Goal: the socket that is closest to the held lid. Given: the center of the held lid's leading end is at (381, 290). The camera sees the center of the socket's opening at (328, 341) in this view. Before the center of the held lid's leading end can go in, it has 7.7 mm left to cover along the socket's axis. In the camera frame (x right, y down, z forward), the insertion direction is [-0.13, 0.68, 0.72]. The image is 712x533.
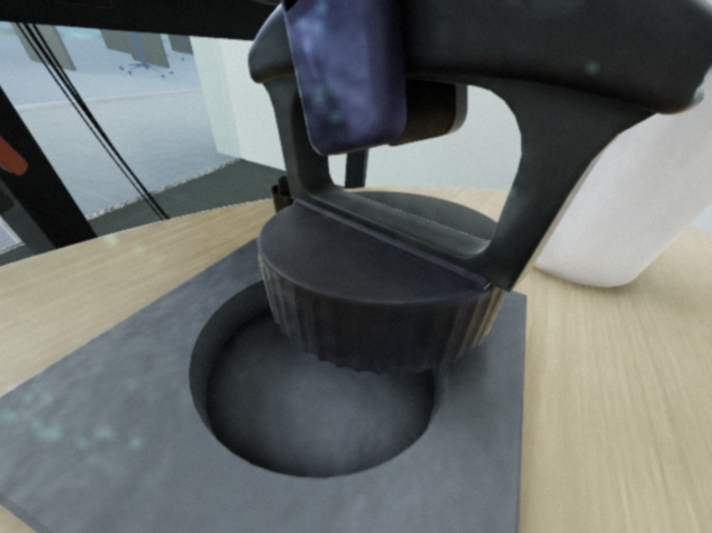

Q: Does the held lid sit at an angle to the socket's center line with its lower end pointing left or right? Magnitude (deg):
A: 6° right

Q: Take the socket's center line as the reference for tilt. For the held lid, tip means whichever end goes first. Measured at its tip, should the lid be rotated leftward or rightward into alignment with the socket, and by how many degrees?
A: Leftward, 6°

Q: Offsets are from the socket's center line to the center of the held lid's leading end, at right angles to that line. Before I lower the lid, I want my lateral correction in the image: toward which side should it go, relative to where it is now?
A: The left.

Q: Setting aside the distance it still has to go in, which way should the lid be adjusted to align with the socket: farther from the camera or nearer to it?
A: Nearer

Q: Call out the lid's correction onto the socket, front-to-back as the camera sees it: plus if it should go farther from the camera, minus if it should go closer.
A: -17.5 mm

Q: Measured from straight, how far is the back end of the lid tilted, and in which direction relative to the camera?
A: 5°, away from the camera

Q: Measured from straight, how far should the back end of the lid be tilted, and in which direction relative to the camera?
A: 5°, toward the camera
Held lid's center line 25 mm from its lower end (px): (386, 212)
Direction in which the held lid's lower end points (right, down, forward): [-0.03, 0.74, 0.67]
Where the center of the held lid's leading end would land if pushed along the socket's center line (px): (378, 307)
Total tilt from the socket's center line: 8°
